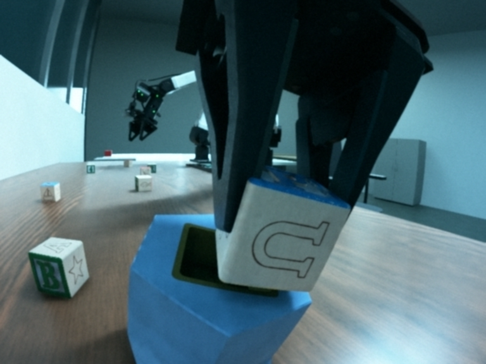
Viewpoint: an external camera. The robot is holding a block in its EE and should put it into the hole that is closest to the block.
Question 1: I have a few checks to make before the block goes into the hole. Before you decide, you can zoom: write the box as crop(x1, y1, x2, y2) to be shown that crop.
crop(80, 114, 330, 364)
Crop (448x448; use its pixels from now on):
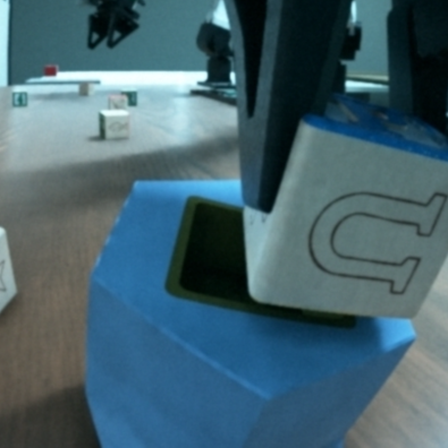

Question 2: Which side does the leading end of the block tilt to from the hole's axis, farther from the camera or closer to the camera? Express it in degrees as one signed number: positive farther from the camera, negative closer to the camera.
-4

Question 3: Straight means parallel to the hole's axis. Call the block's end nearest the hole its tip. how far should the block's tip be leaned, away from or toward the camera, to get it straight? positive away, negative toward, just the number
+4°

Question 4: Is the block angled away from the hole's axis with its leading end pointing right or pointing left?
right

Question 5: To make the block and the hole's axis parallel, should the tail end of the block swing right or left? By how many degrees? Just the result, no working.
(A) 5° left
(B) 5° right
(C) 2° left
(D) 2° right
D

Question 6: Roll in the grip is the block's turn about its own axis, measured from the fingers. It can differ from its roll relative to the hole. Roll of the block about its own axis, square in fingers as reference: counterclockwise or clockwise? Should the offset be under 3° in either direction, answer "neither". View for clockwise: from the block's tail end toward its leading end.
clockwise

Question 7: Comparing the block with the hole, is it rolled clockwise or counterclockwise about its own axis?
counterclockwise

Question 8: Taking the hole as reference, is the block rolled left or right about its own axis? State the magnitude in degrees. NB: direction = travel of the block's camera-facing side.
right, 2°

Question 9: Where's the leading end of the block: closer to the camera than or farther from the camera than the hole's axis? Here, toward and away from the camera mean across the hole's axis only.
closer

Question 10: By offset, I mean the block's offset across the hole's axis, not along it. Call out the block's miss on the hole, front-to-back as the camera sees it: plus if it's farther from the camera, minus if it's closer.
-4 mm

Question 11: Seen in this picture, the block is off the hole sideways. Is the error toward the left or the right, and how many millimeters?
Toward the right, 12 mm

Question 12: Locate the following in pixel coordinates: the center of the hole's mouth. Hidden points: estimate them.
[262, 255]

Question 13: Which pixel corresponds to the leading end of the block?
[321, 265]

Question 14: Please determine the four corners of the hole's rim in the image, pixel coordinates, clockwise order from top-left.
[196, 200], [322, 230], [345, 320], [177, 288]

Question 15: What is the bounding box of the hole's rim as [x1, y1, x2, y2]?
[177, 200, 345, 320]

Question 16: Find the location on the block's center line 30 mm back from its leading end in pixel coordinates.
[375, 119]

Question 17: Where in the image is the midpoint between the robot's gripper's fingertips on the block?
[349, 224]

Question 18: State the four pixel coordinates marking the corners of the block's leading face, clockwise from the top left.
[241, 213], [370, 238], [418, 322], [248, 303]

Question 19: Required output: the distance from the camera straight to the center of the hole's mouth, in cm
9.3 cm

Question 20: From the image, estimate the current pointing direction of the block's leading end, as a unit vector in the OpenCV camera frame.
[-0.29, 0.93, 0.23]

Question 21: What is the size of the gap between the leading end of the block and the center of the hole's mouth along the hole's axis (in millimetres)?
6 mm

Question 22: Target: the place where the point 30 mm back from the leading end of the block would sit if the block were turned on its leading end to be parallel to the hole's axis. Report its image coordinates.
[381, 124]

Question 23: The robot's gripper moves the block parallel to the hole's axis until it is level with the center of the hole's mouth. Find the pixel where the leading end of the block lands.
[311, 287]
